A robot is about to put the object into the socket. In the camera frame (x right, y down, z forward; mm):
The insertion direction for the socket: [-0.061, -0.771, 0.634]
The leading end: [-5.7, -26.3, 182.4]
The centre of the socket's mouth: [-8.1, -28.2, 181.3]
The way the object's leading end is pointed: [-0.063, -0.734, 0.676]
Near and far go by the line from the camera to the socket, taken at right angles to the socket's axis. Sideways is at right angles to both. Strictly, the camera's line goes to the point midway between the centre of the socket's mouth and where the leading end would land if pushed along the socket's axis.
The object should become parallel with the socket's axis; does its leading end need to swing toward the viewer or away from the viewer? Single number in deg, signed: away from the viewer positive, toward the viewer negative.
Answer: -3
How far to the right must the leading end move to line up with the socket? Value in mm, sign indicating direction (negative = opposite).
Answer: -2.4
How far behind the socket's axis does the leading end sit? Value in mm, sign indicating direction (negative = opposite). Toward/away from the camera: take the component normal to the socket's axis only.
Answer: 2.2
